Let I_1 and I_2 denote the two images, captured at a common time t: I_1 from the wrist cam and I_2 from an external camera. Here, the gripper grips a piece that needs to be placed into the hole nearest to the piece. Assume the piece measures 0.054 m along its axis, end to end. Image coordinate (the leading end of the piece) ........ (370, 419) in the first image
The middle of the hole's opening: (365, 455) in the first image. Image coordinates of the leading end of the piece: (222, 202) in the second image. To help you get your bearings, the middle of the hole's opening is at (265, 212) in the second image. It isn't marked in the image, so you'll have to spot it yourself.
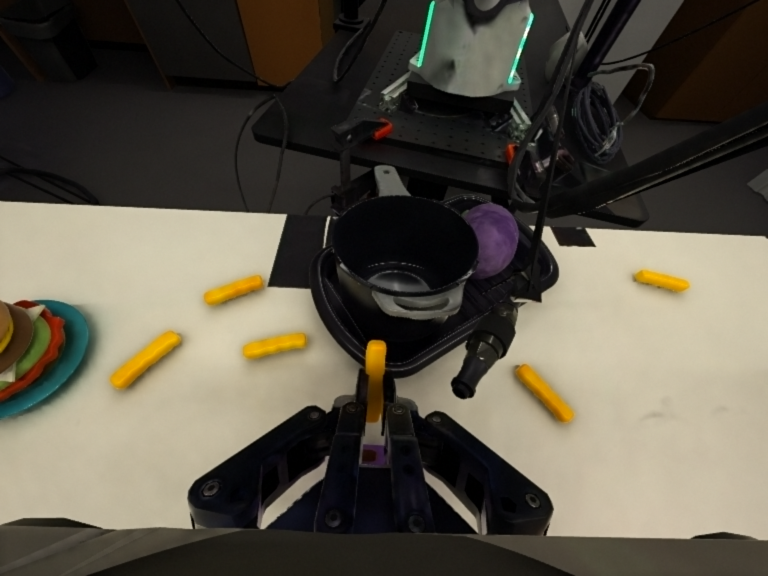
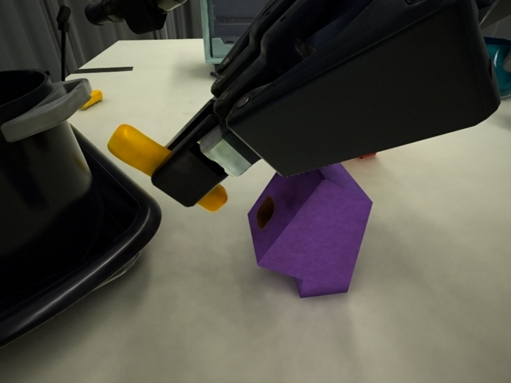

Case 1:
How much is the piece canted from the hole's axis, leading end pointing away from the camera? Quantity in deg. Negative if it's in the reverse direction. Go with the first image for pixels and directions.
+12
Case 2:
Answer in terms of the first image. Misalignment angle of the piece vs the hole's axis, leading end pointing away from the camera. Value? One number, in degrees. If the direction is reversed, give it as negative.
+12
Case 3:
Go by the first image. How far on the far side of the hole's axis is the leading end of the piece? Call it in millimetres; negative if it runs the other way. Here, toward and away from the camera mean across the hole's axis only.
+4.7
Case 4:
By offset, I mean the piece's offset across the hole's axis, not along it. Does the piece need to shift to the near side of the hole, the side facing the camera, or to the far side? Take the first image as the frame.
near
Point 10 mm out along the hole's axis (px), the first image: (366, 439)
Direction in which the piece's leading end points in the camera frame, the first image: [-0.08, 0.98, 0.16]
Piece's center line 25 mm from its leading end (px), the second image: (177, 174)
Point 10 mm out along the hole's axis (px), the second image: (247, 205)
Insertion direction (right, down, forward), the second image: [0.85, 0.36, 0.38]
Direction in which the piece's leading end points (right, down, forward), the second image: [0.73, 0.50, 0.47]
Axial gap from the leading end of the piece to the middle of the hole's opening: 20.7 mm
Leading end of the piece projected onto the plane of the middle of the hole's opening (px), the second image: (259, 216)
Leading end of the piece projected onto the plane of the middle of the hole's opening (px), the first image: (368, 451)
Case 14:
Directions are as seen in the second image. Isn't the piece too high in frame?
No
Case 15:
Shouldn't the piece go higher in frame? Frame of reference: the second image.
Yes
